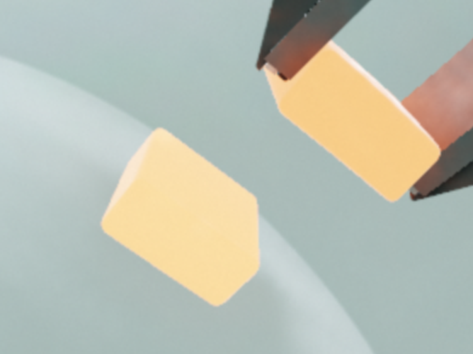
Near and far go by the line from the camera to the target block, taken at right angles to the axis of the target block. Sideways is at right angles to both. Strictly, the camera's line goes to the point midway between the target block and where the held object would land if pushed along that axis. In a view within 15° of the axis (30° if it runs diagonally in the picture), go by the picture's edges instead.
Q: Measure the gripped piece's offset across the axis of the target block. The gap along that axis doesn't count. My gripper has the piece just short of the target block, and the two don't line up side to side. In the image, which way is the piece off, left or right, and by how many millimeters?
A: Right, 9.3 mm
